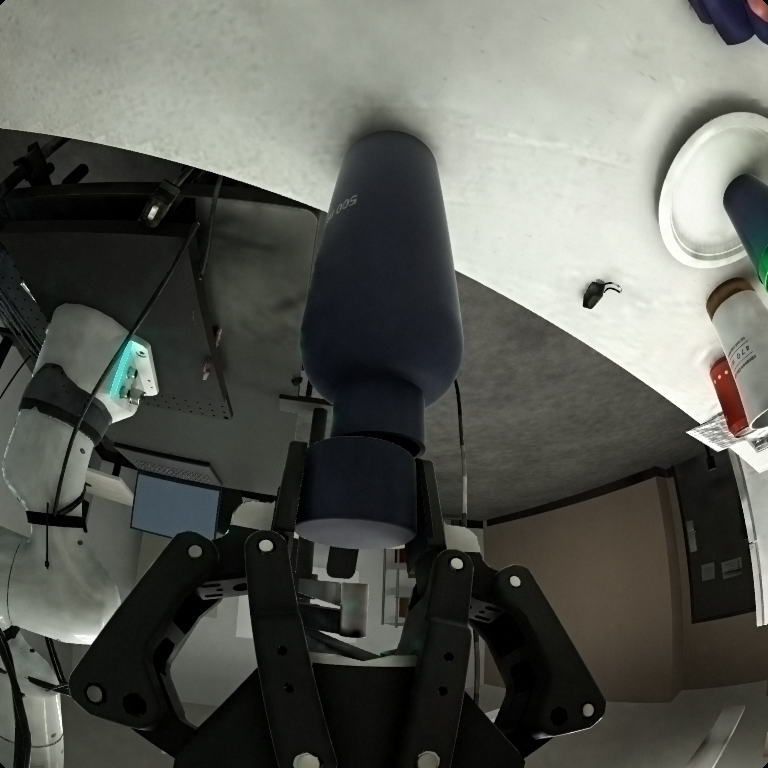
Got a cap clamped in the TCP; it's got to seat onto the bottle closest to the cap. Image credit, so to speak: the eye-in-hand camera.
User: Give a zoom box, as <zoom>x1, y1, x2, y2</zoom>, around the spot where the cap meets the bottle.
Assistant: <zoom>210, 330, 460, 580</zoom>
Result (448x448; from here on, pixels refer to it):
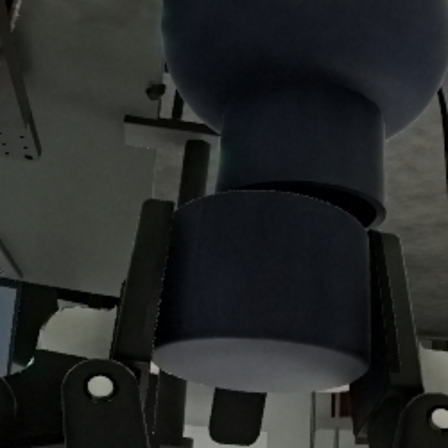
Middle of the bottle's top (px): (299, 214)
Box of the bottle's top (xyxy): [212, 180, 385, 241]
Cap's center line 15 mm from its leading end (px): (262, 306)
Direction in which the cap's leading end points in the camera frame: [0.02, -0.79, 0.62]
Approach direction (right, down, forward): [0.03, -0.86, 0.51]
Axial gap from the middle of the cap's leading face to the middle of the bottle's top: 0.0058 m
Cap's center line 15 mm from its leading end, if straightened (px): (262, 309)
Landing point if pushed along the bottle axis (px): (268, 212)

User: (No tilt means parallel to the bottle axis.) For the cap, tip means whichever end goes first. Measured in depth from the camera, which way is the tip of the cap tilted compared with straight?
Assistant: Away from the camera

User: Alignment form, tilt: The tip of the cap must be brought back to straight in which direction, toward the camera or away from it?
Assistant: The tip must be brought back 8° toward the camera.

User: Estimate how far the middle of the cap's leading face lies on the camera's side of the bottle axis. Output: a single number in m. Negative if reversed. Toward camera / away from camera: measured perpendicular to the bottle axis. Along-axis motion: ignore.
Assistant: 0.0003
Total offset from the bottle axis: 0.0067 m
